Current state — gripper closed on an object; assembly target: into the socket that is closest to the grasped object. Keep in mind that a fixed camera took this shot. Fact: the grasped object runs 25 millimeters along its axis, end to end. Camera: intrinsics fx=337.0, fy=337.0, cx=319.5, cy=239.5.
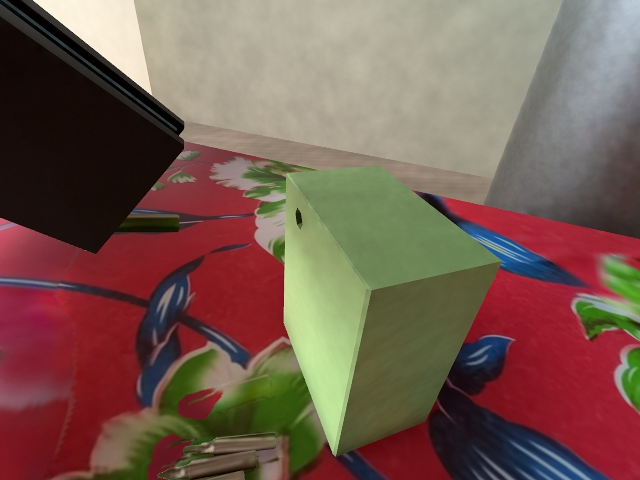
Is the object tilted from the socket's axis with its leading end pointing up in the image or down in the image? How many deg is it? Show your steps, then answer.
Leading end at [179, 223]
10 mm back along its center line: [132, 222]
If it were straight, that would be at [133, 228]
The difference has a component of 6.1 px up in the image
At about 4.34 px/mm, that's 6.1 / 4.34 = 1.4 mm
Its rear end leans asin(1.4 / 10) = 8° that way, so its leading end points down in the image
Answer: 8° down
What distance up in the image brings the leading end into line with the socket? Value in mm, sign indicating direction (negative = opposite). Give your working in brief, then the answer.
Leading end at [179, 223], socket at [298, 218]
Gap along the axis ≈ 30.4 mm
Pushed straight in, it lands at [298, 208]
Its miss has a component of 9.8 px up in the image
Scale that way ≈ 3.66 px/mm
Offset = 9.8 / 3.66 = 2.7 mm
Answer: -2.7
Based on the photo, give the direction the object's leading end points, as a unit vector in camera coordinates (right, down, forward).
[0.91, -0.01, 0.41]
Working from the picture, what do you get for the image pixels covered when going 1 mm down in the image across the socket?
3.6
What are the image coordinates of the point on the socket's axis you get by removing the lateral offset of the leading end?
[181, 234]
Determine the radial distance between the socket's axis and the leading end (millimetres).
2.8
